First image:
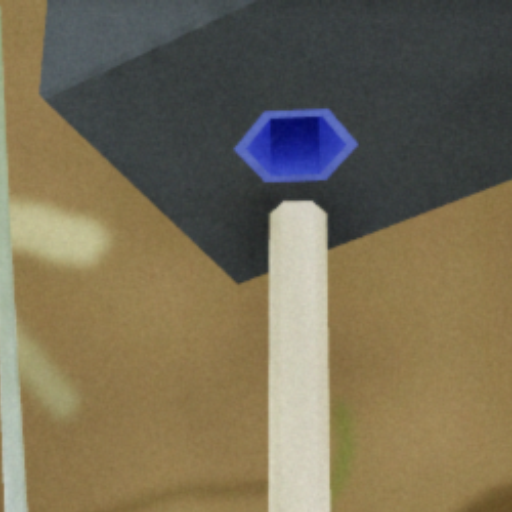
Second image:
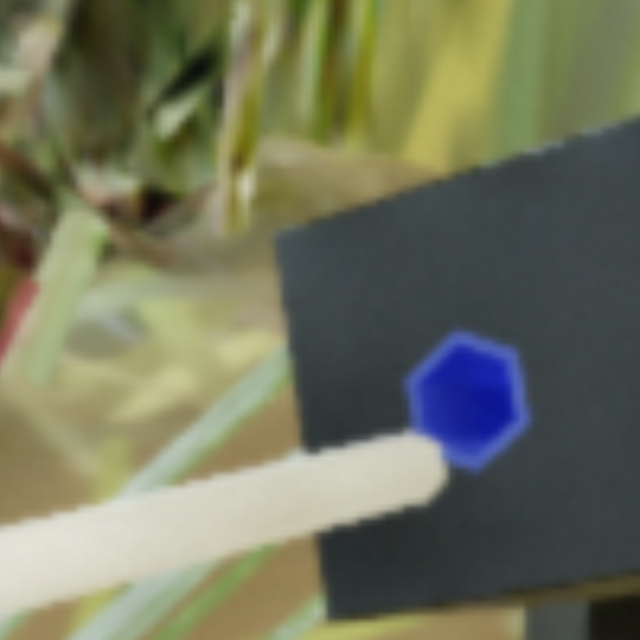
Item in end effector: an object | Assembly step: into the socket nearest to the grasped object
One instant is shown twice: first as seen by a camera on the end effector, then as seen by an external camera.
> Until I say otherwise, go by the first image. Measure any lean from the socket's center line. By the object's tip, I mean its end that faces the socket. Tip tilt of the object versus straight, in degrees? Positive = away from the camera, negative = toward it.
-10°

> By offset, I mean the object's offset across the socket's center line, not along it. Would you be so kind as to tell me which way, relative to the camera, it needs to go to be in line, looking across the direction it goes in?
Toward the camera
